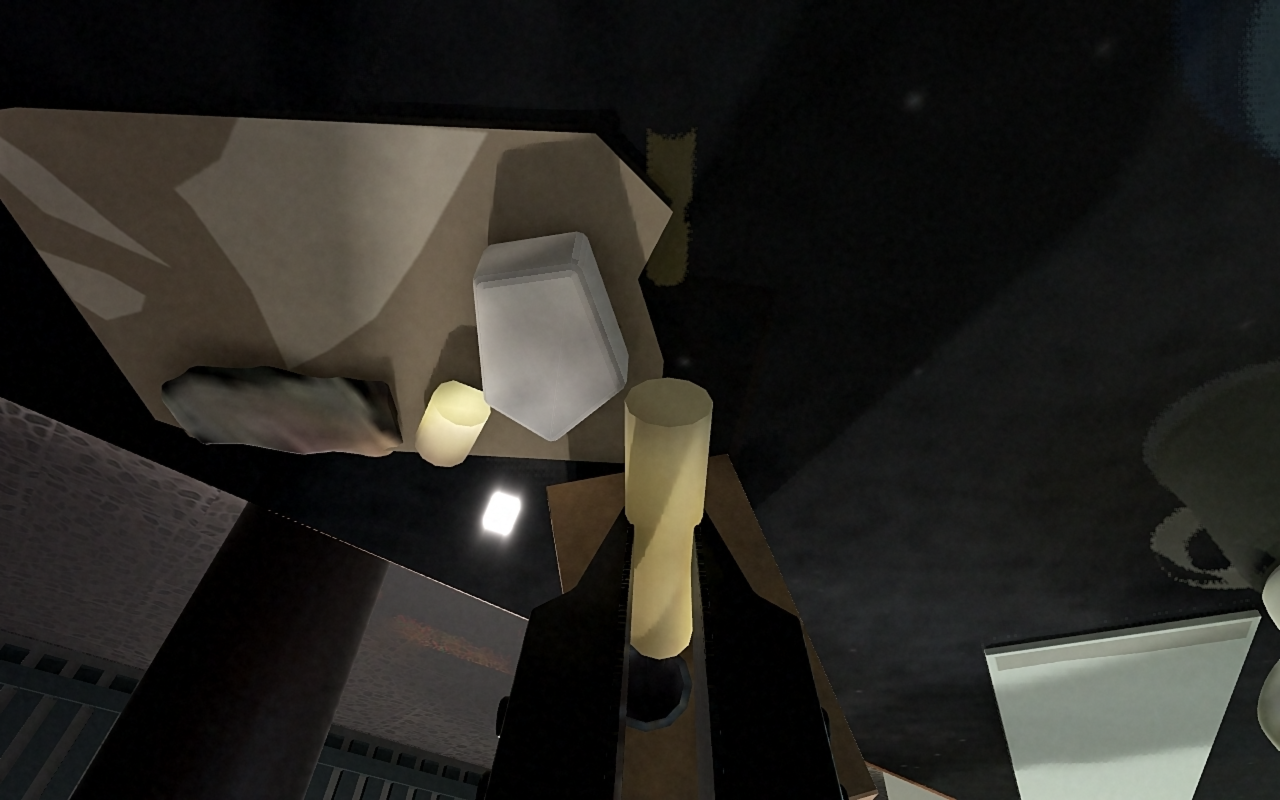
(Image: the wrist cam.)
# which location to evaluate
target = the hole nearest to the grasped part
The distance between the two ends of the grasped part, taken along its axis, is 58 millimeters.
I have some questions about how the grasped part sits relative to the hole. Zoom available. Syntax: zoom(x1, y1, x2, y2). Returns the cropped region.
zoom(500, 470, 820, 790)
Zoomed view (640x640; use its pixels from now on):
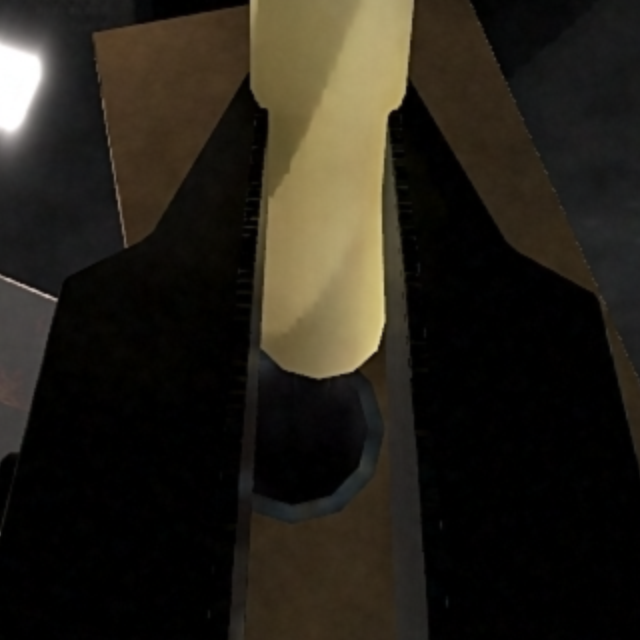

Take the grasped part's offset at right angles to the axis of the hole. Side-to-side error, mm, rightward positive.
2.1 mm

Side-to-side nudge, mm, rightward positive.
-2.1 mm

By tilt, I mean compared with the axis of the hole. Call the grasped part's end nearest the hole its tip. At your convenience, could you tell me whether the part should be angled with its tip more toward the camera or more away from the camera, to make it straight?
Away

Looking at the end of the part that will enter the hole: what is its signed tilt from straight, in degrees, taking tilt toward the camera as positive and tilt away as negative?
10.1°

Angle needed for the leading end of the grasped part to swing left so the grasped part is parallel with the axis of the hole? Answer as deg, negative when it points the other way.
0.6

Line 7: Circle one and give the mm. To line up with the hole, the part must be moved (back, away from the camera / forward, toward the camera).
Forward, toward the camera, 3.0 mm
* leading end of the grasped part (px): (318, 318)
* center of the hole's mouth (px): (293, 425)
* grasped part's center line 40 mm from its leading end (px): (330, 33)
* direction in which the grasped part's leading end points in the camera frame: [-0.01, 0.83, 0.56]
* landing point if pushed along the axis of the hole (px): (313, 401)
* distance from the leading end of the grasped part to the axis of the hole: 3.6 mm
